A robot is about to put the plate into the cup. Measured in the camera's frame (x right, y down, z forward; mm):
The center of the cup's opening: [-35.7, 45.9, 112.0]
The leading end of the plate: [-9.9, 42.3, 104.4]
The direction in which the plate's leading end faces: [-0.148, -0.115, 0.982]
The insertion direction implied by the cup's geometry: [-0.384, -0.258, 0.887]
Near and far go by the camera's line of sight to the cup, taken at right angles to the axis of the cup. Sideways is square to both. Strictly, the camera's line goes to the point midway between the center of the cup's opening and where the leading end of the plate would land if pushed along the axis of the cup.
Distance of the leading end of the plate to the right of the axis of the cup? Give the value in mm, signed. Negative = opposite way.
22.0

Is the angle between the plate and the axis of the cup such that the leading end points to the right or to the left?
Right

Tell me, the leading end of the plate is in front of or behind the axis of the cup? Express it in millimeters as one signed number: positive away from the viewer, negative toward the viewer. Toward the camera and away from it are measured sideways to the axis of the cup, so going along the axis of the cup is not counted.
-1.4

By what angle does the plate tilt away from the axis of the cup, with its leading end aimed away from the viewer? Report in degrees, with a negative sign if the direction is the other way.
12
